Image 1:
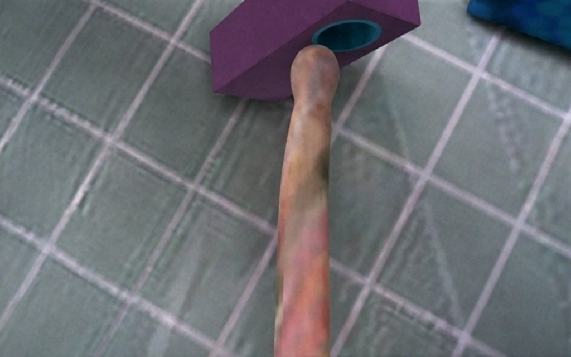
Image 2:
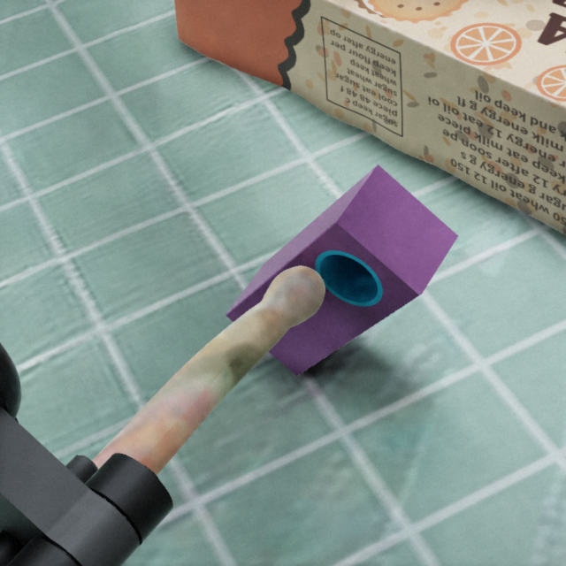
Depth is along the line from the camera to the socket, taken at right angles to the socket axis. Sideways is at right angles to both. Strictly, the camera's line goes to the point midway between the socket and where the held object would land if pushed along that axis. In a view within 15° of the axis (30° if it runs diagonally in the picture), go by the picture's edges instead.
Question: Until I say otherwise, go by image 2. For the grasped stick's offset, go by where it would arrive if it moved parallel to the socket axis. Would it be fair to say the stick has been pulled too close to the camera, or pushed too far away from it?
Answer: pushed
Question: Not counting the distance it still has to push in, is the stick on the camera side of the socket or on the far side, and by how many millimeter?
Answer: On the far side, 5 mm.
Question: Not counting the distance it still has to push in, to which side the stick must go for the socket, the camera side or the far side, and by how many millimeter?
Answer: To the camera side, 5 mm.
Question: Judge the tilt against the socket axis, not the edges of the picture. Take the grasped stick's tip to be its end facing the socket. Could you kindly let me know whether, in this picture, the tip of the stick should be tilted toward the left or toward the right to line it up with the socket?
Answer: The tip should be tilted toward the left.
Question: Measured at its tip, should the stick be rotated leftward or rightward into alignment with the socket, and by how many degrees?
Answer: Leftward, 7°
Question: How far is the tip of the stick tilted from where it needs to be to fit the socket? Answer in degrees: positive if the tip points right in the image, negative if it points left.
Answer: +7°
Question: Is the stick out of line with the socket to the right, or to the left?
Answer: left
